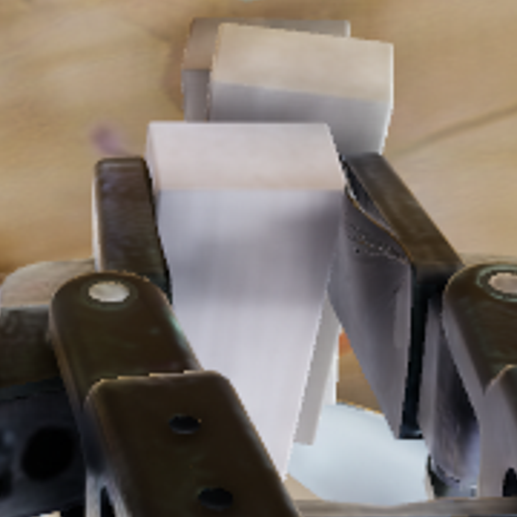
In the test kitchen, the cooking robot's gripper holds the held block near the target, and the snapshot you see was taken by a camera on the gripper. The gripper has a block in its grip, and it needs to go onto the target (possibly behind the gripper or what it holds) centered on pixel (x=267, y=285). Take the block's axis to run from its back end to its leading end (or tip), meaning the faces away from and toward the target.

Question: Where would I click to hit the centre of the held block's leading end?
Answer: (209, 315)
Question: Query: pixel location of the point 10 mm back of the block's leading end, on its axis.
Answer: (218, 365)
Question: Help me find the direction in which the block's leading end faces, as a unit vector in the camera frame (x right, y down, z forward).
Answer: [-0.03, -0.61, 0.79]
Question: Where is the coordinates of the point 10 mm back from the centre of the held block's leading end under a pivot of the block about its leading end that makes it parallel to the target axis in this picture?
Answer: (202, 366)
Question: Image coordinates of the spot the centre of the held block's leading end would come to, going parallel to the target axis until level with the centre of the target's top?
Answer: (212, 294)
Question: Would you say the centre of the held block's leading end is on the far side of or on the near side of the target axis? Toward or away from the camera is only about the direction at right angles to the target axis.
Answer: far side
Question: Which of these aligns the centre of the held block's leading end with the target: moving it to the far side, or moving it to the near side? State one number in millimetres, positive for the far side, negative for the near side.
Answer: -3.6
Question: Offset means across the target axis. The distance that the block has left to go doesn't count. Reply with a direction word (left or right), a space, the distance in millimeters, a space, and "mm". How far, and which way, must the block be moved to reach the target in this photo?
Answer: right 8.2 mm
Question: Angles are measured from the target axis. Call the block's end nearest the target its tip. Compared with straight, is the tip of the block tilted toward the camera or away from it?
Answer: The tip is tilted 1.7° away from the camera.
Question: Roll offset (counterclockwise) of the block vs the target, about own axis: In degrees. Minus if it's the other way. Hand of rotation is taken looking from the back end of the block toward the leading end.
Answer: -0.9
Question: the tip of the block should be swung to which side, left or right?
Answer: right
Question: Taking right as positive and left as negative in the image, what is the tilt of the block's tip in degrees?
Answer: -13.1°
